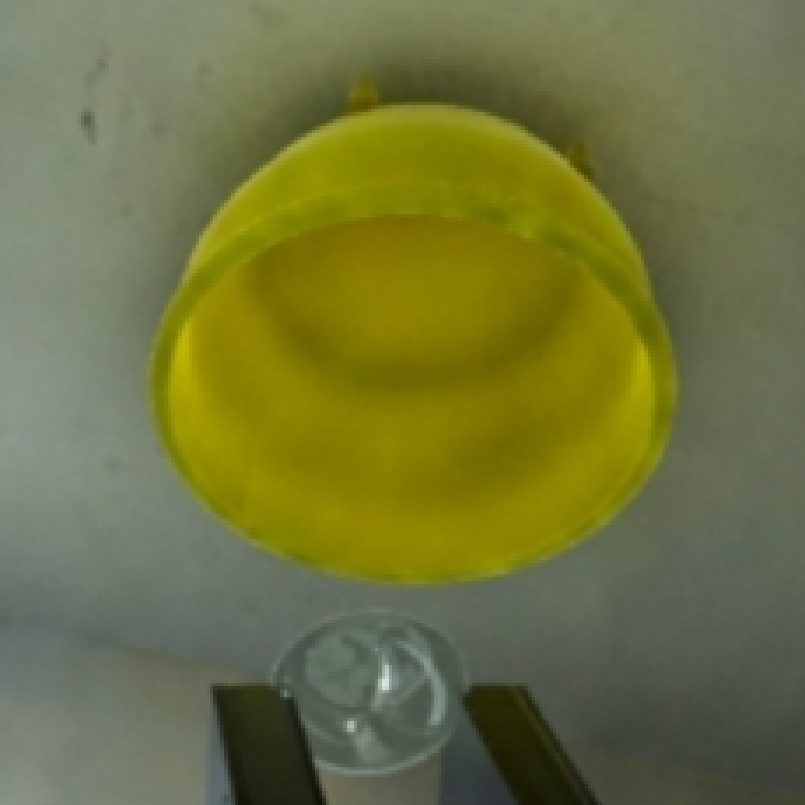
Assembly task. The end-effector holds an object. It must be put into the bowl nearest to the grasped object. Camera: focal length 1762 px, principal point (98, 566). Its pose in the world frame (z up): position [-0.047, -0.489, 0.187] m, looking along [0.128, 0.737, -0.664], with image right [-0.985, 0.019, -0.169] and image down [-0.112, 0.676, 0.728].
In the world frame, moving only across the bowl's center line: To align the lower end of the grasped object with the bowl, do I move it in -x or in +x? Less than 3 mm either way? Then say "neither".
neither

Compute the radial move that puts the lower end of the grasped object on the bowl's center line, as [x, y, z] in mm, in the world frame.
[-2.0, 5.4, 0.0]

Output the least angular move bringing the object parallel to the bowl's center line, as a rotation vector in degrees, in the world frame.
[-2, 10, 0]

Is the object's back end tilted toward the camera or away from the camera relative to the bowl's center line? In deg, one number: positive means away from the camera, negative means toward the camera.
-2

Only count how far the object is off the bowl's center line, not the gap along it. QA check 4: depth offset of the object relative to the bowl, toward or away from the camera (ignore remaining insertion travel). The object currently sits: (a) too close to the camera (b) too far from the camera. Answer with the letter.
a

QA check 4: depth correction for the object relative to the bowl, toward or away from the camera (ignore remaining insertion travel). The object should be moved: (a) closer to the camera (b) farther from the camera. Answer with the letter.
b

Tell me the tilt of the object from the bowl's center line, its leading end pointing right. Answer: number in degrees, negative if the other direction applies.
-10

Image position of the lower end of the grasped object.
(365, 664)

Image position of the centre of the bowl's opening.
(403, 412)

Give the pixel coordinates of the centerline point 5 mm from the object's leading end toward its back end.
(371, 704)

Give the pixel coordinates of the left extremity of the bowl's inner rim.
(167, 395)

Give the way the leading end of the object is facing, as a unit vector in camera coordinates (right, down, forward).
[-0.01, -0.71, 0.71]

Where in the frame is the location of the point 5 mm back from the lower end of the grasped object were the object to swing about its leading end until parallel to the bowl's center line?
(361, 705)

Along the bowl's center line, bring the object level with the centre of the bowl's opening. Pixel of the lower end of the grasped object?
(391, 374)

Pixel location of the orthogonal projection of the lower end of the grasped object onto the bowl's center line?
(380, 702)
